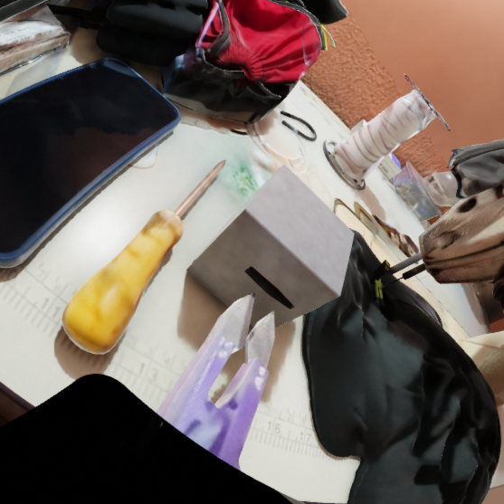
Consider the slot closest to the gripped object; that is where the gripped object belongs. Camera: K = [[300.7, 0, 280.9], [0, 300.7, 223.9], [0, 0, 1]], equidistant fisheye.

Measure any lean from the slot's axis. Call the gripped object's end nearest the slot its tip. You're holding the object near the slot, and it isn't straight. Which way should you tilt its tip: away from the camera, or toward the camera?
toward

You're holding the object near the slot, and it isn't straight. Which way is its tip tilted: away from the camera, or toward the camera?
away

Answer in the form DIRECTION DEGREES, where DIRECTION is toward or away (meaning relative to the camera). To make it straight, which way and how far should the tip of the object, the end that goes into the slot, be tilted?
toward 16
